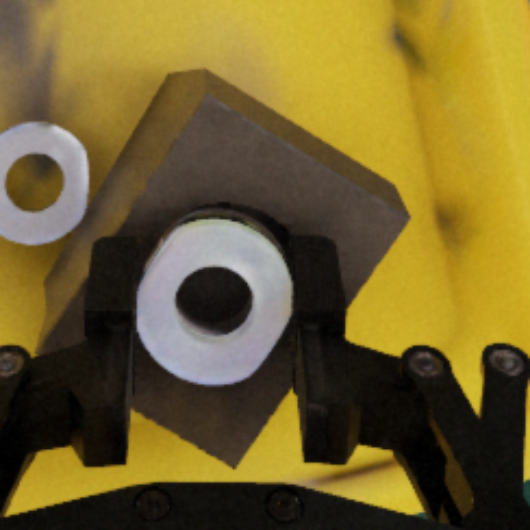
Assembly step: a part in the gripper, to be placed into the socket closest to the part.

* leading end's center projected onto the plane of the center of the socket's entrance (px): (212, 260)

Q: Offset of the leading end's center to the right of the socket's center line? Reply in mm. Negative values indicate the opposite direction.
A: -2.0

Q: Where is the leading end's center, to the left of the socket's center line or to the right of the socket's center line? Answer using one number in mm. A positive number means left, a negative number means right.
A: 2.0
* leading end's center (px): (213, 283)
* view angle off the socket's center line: 28°
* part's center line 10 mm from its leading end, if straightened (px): (214, 313)

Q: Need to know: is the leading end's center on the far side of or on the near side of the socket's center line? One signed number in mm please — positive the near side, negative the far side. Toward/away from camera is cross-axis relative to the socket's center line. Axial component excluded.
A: 4.0

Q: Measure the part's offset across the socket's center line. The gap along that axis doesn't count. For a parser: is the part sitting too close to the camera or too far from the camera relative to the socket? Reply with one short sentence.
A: It is too close to the camera.

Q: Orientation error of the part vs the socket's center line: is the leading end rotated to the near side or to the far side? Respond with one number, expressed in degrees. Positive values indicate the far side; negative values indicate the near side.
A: 7

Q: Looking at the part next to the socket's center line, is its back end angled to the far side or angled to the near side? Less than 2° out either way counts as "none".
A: near side
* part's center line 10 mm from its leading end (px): (214, 306)

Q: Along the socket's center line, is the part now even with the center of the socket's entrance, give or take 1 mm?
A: no
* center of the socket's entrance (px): (224, 280)
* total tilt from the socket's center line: 7°
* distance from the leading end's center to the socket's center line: 4.5 mm
